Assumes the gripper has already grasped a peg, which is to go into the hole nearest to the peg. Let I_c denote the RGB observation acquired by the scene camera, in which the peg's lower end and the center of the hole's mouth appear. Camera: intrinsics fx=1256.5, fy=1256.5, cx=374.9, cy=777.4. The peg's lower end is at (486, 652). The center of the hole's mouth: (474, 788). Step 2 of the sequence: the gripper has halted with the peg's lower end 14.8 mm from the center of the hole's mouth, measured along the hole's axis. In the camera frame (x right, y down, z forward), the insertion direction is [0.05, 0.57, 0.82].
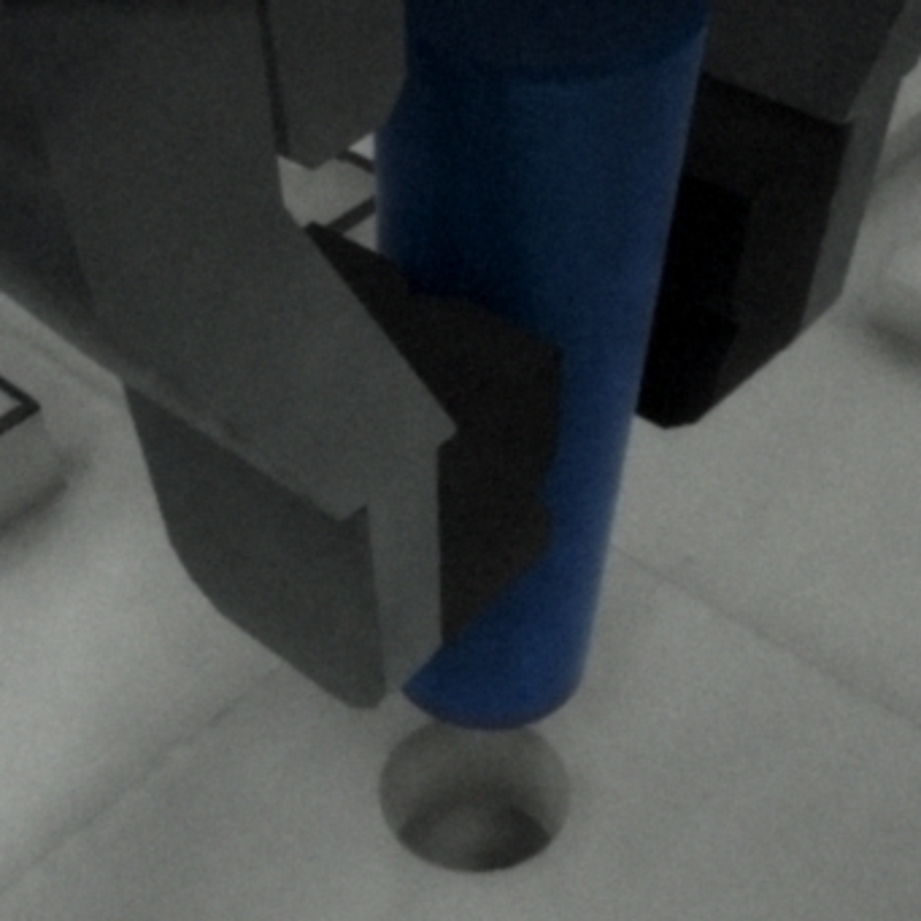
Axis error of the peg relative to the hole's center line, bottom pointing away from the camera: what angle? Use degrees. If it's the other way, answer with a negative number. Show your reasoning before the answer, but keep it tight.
Bottom at (486, 652)
30 mm back along its center line: (513, 340)
If it were straight, that would be at (496, 330)
The difference has a component of 9.1 px nearer to the camera
At about 10.36 px/mm, that's 9.1 / 10.36 = 0.9 mm
Its back end leans asin(0.9 / 30) = 2° that way, so its bottom points further from the camera
Answer: 2

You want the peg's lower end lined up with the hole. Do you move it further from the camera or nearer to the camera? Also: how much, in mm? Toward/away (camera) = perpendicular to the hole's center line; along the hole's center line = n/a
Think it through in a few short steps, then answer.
Bottom at (486, 652), hole at (474, 788)
Gap along the axis ≈ 14.8 mm
Pushed straight in, it lands at (482, 759)
Its miss has a component of 29.5 px further from the camera
Scale that way ≈ 9.22 px/mm
Offset = 29.5 / 9.22 = 3.2 mm
Answer: Nearer, 3.2 mm

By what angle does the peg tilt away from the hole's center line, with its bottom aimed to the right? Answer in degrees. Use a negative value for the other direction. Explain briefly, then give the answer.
Bottom at (486, 652)
30 mm back along its center line: (513, 340)
If it were straight, that would be at (496, 330)
The difference has a component of 17.6 px to the right
At about 16.66 px/mm, that's 17.6 / 16.66 = 1.1 mm
Its back end leans asin(1.1 / 30) = 2° that way, so its bottom points to the left
Answer: -2
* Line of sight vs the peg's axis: 39°
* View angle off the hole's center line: 34°
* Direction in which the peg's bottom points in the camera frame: [0.02, 0.54, 0.84]
